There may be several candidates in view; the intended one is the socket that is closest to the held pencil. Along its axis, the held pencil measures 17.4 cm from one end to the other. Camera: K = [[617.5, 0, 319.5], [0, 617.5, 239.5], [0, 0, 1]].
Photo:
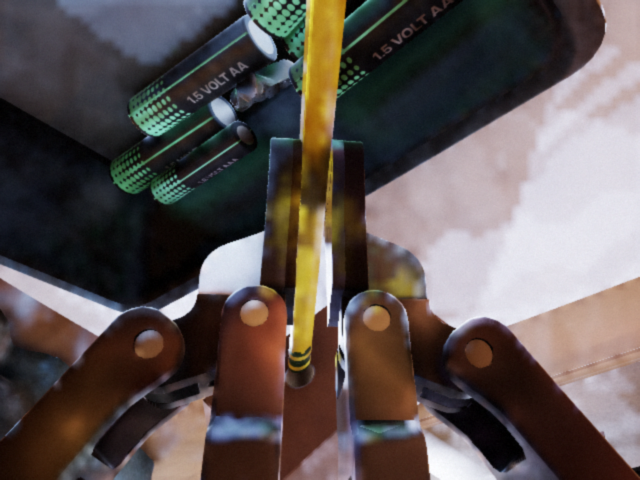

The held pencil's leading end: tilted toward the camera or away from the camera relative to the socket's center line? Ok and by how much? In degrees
3 deg away
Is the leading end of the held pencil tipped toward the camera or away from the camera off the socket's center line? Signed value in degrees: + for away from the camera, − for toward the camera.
3
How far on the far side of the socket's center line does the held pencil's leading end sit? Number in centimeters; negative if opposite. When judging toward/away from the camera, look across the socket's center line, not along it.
0.19
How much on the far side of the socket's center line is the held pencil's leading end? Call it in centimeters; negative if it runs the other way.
0.19
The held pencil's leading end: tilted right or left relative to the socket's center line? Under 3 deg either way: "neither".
neither
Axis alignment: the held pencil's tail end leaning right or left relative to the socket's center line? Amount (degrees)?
0 deg
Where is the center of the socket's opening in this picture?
(299, 374)
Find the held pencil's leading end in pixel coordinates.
(299, 365)
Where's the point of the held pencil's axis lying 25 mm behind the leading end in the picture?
(302, 326)
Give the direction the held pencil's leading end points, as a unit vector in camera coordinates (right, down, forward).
[-0.06, 0.66, 0.75]
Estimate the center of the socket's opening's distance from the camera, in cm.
21.9 cm
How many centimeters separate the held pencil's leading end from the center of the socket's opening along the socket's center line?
0.26 cm
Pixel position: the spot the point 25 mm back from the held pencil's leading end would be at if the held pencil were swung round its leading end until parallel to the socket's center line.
(302, 323)
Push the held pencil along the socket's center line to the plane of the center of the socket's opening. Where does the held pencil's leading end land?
(299, 370)
